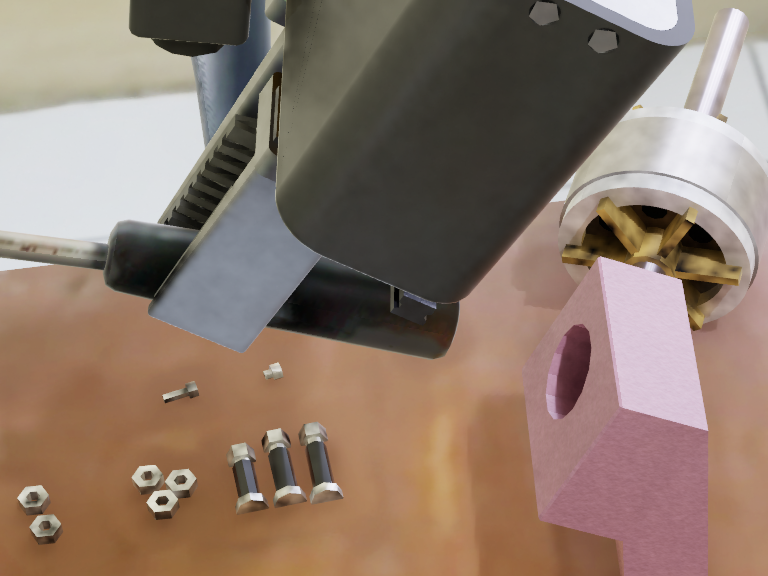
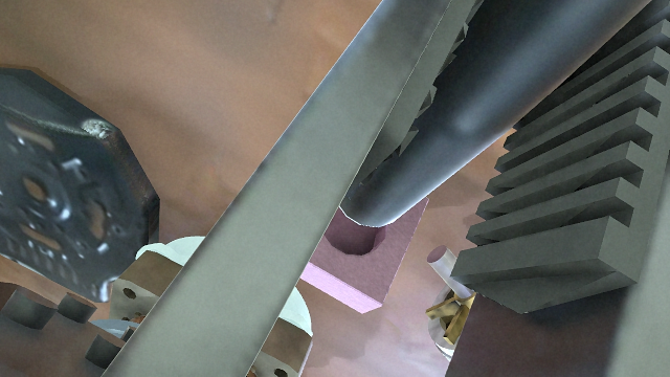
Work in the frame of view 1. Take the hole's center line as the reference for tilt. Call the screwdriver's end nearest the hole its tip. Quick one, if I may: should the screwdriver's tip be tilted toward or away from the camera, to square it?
Away
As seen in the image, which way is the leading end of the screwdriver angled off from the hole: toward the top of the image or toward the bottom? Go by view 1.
top
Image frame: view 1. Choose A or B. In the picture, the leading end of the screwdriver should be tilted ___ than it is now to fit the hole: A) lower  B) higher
A
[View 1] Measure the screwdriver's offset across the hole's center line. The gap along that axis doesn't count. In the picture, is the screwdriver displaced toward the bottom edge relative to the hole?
No
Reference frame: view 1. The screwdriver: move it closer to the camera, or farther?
Farther
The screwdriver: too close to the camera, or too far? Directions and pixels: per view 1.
Too close
